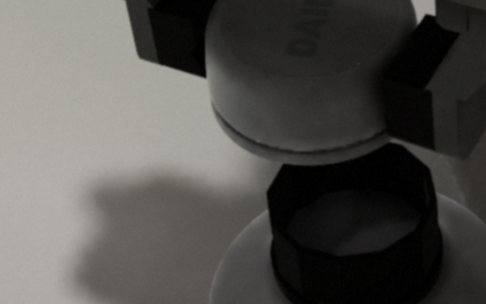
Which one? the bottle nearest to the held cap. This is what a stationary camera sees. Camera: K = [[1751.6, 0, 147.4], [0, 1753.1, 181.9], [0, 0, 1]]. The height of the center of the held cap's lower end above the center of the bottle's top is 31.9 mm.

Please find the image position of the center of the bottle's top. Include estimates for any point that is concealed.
(350, 196)
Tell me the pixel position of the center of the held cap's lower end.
(316, 90)
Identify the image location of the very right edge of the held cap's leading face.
(424, 78)
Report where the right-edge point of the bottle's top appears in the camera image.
(436, 186)
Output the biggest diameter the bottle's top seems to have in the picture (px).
170 px
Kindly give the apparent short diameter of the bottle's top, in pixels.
123 px
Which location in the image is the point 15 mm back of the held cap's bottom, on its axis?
(310, 31)
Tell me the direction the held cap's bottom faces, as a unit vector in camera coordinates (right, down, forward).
[0.15, 0.68, 0.71]
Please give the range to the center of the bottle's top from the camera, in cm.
35.6 cm
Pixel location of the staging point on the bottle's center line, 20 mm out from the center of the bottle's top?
(343, 126)
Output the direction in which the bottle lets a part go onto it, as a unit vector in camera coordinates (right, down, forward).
[0.15, 0.68, 0.72]
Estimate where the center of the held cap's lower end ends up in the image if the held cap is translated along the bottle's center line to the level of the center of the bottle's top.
(330, 203)
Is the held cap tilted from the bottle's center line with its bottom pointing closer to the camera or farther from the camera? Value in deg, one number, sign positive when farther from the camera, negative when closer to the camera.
-0.2
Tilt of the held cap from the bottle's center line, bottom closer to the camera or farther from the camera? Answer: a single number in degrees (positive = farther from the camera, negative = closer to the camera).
-0.2
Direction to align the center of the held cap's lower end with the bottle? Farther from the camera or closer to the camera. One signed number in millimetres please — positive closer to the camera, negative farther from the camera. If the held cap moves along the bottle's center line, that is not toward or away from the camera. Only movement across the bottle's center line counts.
-1.4
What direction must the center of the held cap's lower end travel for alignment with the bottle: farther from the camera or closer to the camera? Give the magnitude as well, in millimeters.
Farther, 1.4 mm
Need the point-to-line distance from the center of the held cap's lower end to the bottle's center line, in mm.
4.4 mm
